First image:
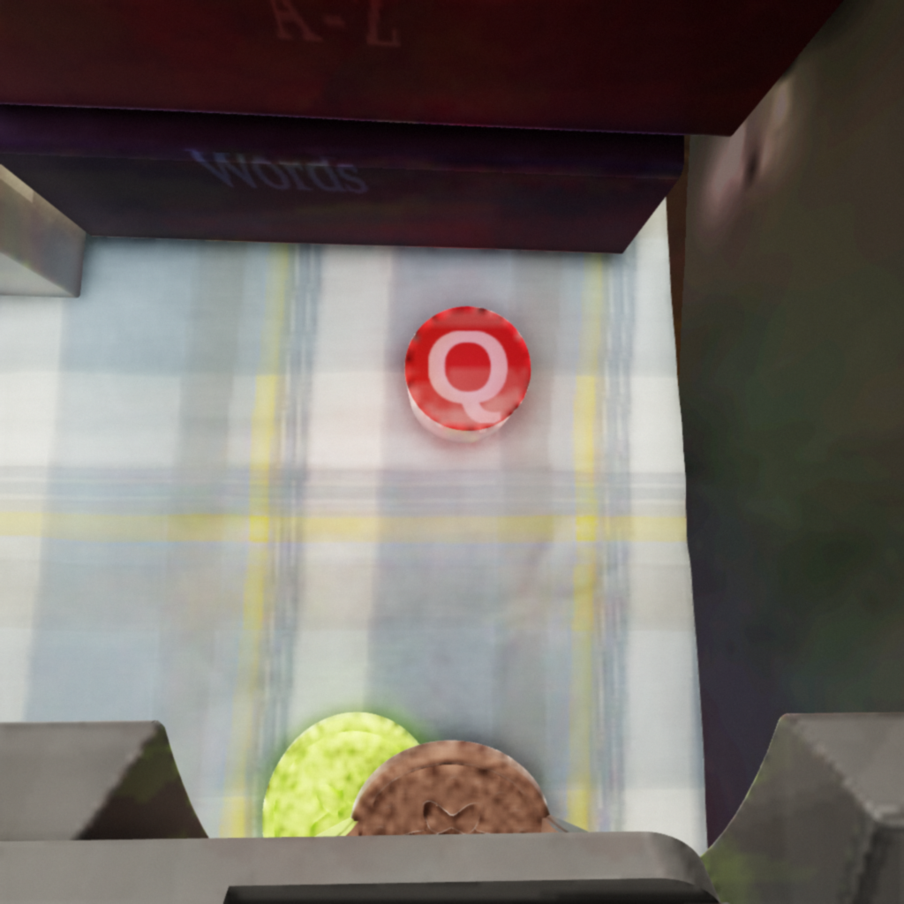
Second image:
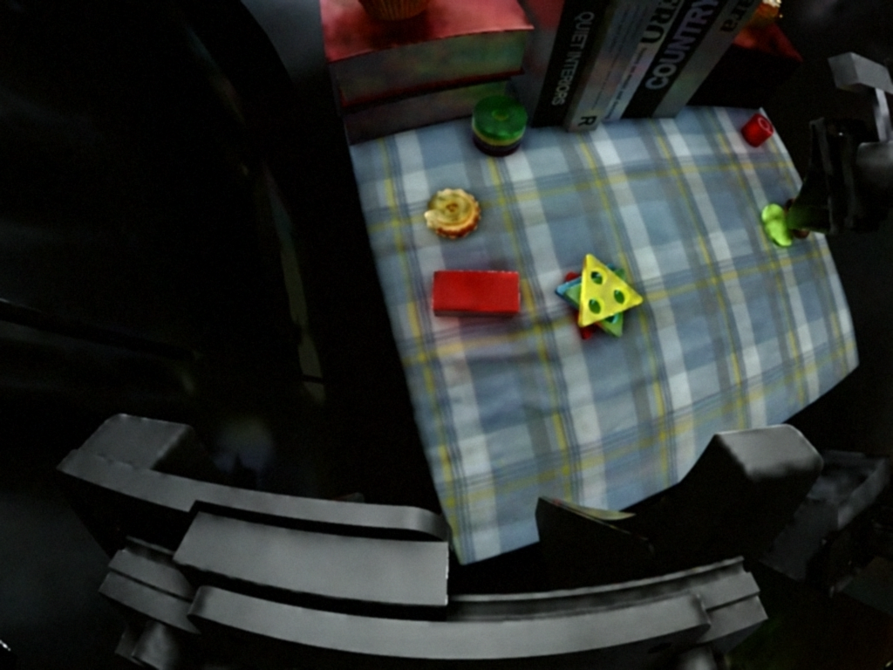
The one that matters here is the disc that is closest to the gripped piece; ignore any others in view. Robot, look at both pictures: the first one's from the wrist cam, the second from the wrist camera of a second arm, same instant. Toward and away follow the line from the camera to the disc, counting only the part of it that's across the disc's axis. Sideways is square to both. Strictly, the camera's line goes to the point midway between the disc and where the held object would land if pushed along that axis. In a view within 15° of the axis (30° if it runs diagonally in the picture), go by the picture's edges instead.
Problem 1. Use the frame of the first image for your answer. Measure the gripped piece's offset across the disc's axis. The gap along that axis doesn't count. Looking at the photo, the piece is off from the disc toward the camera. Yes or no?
Yes

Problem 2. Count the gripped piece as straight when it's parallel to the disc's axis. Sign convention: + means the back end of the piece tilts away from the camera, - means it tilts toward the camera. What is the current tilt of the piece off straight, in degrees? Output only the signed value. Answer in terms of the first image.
+12

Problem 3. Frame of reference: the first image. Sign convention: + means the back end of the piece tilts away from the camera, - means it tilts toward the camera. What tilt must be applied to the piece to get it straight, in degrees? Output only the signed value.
-12

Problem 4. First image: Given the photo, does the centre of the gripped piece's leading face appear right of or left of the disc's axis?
right

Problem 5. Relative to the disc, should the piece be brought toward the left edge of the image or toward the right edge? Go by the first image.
It should be brought toward the left edge.

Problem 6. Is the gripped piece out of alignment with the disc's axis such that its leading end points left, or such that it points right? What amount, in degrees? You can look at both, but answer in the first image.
left, 2 degrees

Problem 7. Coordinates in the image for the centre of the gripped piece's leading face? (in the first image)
(450, 823)

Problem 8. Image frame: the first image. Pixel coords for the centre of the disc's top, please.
(348, 816)

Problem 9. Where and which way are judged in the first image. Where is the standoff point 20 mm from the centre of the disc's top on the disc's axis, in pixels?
(335, 864)

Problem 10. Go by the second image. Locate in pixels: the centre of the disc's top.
(779, 224)

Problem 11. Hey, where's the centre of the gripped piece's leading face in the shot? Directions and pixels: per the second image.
(796, 218)

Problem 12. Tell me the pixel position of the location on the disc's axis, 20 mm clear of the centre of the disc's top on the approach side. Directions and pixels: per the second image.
(791, 217)

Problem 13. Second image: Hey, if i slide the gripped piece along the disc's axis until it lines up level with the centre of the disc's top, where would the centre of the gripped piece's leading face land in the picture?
(792, 221)

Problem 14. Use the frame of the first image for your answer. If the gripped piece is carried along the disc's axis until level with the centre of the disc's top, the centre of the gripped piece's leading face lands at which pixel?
(449, 809)

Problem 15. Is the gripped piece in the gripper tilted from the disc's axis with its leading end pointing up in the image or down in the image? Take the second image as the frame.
up
